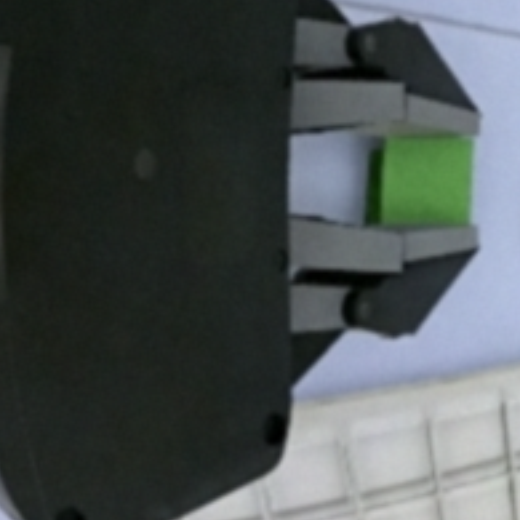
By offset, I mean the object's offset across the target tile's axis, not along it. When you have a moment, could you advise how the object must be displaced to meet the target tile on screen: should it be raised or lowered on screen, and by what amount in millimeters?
Lowered, 3 mm
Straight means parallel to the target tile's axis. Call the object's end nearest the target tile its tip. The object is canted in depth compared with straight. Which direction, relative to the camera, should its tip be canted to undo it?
Toward the camera
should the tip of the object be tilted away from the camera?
no
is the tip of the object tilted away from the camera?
yes
